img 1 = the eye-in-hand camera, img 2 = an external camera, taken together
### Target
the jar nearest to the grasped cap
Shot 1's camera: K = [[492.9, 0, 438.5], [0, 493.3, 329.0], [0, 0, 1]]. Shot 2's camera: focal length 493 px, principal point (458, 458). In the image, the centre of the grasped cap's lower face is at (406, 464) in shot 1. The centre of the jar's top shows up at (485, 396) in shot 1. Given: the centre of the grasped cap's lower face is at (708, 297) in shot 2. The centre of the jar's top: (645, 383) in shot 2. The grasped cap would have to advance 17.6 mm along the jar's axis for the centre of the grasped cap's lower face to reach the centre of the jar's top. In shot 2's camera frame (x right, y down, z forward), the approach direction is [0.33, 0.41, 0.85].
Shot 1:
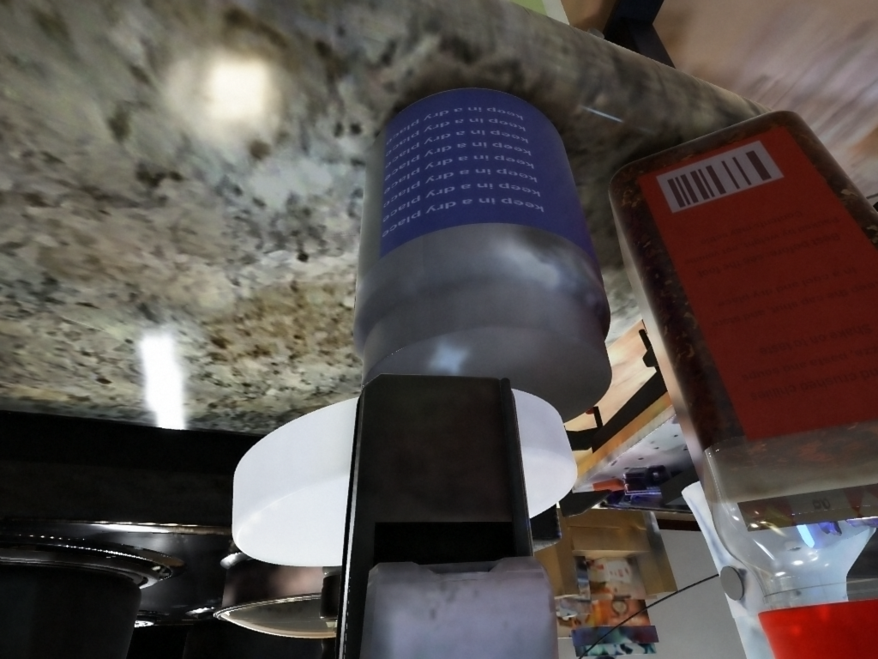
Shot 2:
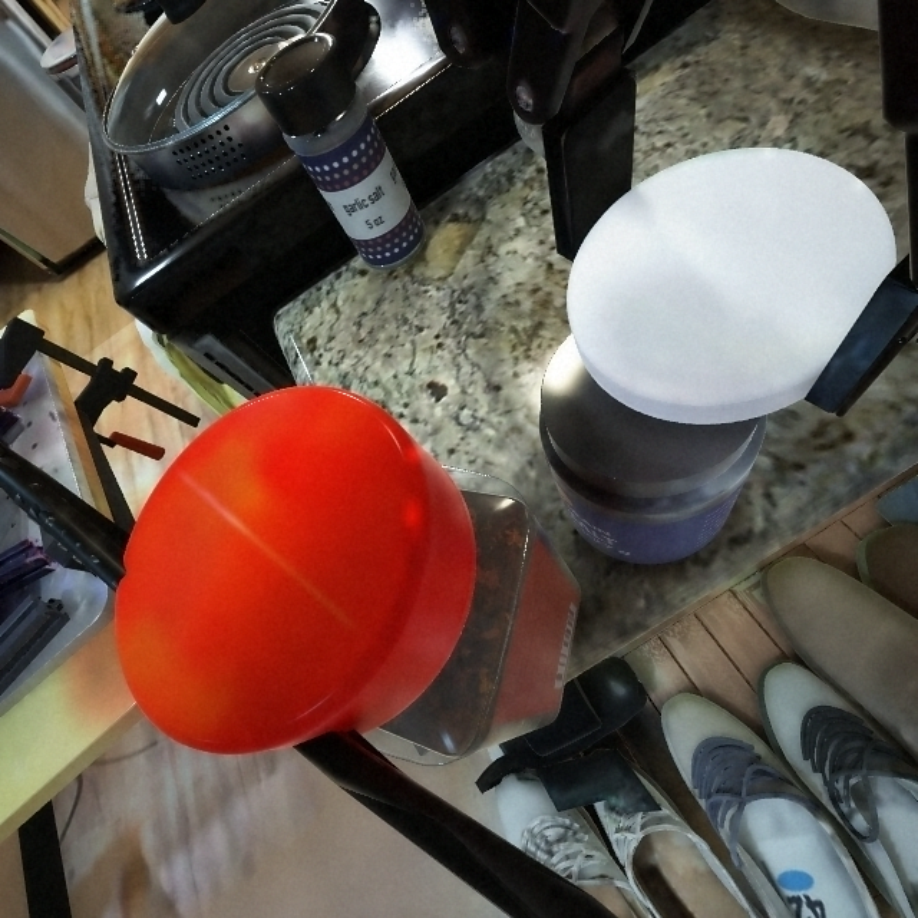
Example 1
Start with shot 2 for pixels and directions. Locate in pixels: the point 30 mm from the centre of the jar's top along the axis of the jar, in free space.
(644, 311)
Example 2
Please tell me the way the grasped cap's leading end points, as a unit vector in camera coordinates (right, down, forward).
[0.39, 0.27, 0.88]
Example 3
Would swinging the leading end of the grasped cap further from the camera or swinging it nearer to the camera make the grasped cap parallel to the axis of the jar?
Nearer
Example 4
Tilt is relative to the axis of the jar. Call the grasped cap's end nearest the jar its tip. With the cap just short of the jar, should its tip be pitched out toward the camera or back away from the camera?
Out toward the camera
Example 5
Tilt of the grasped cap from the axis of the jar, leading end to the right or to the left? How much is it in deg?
2 degrees right
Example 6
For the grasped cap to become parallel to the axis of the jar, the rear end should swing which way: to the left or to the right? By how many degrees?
2 degrees right
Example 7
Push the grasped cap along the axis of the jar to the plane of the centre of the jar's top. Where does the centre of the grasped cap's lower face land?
(702, 341)
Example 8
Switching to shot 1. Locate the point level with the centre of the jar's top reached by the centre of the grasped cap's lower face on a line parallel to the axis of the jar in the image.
(406, 388)
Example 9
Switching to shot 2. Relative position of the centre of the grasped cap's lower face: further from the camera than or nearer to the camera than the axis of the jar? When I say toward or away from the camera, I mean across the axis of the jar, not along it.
Further
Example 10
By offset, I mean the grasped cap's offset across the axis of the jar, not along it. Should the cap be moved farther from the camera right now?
No
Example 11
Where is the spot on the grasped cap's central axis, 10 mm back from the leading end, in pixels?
(711, 272)
